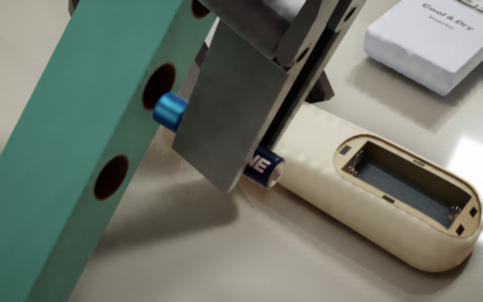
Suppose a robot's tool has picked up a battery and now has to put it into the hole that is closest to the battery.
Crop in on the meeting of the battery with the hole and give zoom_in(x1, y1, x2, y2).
zoom_in(60, 20, 200, 160)
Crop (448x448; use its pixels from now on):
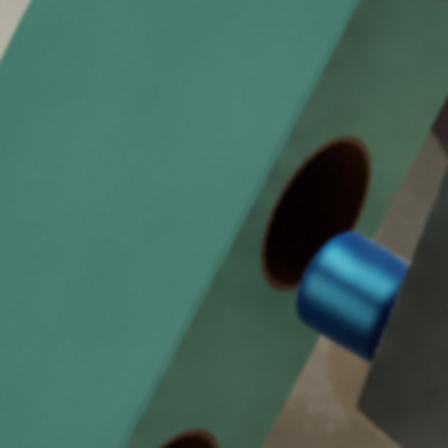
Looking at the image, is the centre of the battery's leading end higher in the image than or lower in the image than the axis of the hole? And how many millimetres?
lower, 4.8 mm
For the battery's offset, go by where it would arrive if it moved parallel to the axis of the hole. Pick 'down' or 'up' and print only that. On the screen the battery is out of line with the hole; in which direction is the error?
down
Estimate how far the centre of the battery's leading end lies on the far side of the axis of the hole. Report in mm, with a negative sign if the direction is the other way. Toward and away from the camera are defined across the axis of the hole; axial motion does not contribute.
-8.0
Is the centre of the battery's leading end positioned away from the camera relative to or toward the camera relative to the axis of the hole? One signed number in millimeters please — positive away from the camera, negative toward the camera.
-8.0
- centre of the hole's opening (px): [317, 214]
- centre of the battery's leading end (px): [326, 275]
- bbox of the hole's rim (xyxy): [265, 142, 366, 285]
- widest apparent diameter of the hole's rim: 159 px
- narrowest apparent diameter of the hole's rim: 76 px
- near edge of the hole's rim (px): [283, 194]
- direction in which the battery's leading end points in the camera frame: [-0.80, -0.48, 0.36]
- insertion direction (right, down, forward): [-0.81, -0.46, 0.36]
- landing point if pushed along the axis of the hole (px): [259, 237]
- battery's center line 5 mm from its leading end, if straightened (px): [366, 298]
